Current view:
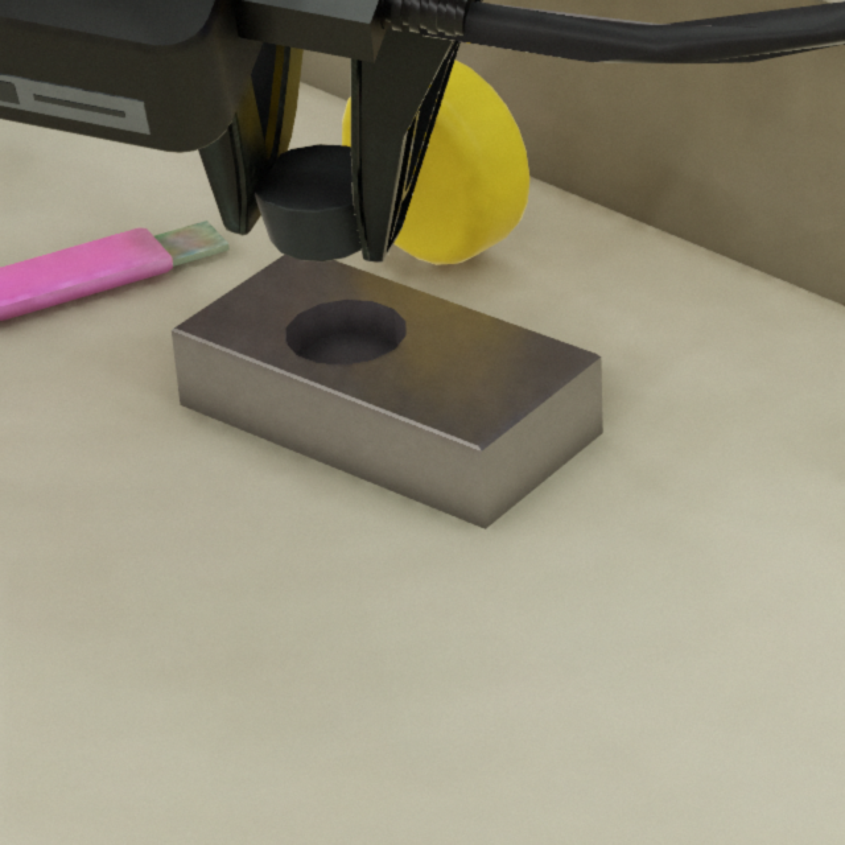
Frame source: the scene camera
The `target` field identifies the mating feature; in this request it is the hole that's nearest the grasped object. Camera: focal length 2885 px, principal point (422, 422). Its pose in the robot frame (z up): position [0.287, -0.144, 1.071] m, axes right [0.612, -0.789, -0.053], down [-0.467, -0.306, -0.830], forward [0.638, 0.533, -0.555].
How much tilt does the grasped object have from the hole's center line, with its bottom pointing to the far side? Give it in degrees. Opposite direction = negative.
1.1

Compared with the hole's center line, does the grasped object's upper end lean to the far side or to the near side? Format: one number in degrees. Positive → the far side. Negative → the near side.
-1.1

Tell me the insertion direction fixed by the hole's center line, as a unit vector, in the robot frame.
[0.00, 0.00, -1.00]

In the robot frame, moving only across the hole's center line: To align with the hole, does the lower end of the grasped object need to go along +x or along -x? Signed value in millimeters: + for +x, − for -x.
4.7

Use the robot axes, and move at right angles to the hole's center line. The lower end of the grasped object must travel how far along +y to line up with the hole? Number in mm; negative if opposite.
0.9

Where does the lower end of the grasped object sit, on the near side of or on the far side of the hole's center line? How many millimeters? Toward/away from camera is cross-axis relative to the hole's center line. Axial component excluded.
Near side, 4.1 mm

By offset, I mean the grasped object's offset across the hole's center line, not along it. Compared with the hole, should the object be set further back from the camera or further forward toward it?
Further back

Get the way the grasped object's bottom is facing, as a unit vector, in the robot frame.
[0.02, 0.01, -1.00]

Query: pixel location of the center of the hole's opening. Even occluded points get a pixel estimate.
(345, 331)

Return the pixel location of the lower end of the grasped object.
(323, 236)

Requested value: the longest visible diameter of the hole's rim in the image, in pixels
121 px

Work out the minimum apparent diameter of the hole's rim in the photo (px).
64 px

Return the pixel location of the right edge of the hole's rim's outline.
(407, 326)

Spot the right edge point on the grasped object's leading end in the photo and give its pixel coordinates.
(378, 231)

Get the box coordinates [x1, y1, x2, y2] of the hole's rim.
[285, 300, 406, 364]

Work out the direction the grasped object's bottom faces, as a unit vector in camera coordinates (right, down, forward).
[0.06, 0.82, 0.57]

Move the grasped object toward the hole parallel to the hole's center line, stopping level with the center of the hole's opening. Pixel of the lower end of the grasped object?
(332, 344)

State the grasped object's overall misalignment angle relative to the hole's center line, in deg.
1.3°
